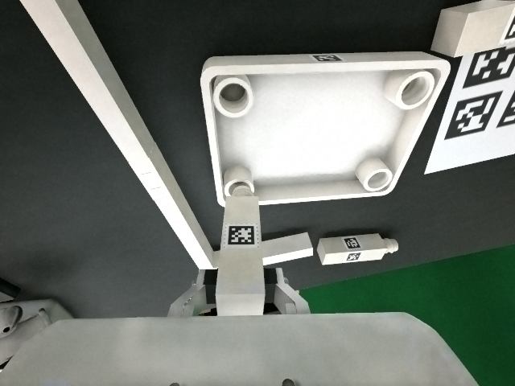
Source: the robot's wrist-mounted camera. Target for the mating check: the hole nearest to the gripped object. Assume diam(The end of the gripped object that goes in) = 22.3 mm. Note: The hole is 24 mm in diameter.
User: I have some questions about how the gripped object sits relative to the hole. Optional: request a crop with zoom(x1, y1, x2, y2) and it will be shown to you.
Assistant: zoom(190, 150, 310, 270)
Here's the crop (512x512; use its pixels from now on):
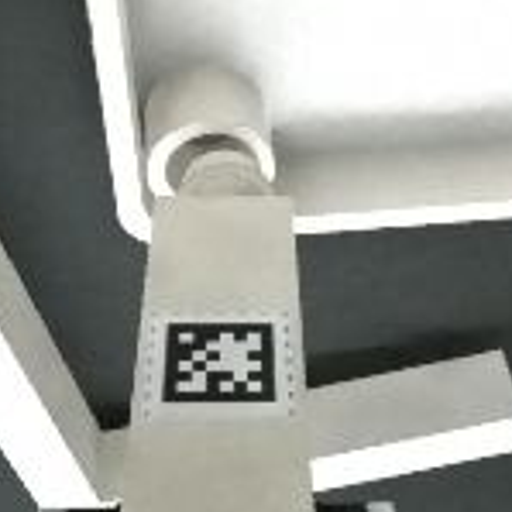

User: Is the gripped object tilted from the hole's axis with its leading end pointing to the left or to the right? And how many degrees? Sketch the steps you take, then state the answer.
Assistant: Leading end at (224, 181)
50 mm back along its center line: (221, 322)
If it were straight, that would be at (240, 336)
The difference has a component of 16.9 px to the left
At about 4.78 px/mm, that's 16.9 / 4.78 = 3.5 mm
Its tail end leans asin(3.5 / 50) = 4° that way, so its leading end points to the right
=> 4° right

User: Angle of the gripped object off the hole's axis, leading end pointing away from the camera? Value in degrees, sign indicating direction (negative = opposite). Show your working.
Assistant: If it were straight, the gripped object would be seen about 41° from end-on
It's seen about 36° from end-on
Its tail end leans 41 - 36 = 5° nearer to the camera, so its leading end points further from the camera
=> 5

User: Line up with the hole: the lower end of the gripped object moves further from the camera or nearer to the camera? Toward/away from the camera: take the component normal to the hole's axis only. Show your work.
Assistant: Leading end at (224, 181), hole at (212, 171)
Gap along the axis ≈ 8.7 mm
Pushed straight in, it lands at (222, 159)
Its miss has a component of 11.2 px nearer to the camera
Scale that way ≈ 3.0 px/mm
Offset = 11.2 / 3.0 = 3.7 mm
=> Further

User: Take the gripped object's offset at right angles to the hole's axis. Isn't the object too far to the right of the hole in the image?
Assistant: Yes

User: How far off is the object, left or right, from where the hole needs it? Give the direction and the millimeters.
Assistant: 2.7 mm right

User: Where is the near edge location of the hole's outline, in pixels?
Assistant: (209, 134)

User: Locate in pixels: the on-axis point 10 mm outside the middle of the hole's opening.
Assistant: (215, 197)

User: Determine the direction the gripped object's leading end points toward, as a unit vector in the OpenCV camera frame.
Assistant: [-0.04, -0.58, 0.81]

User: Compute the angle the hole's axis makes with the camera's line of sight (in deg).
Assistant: 40

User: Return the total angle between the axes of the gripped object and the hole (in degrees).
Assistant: 7
